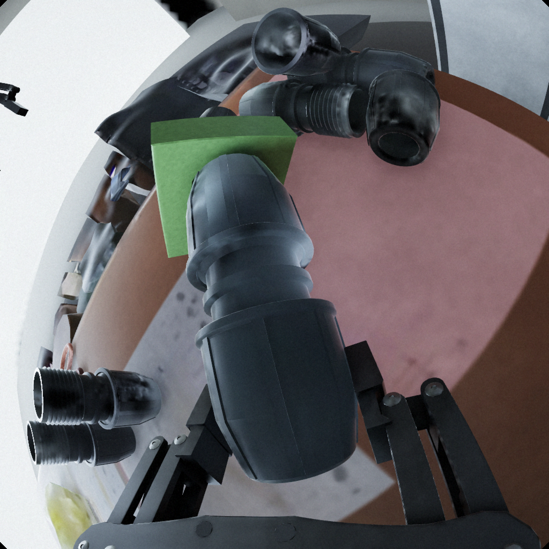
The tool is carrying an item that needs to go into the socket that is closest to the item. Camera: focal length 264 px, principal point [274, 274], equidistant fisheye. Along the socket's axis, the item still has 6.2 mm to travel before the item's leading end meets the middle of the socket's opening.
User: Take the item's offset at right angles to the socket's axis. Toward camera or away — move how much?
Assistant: 9.7 mm away from the camera.

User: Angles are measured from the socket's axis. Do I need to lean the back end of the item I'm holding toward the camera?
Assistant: Yes.

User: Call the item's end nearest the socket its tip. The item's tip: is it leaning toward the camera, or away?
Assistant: toward
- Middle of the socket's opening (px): [231, 189]
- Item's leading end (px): [232, 181]
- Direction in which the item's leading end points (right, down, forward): [-0.24, -0.87, 0.42]
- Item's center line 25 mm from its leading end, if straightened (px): [248, 219]
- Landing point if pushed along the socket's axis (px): [228, 174]
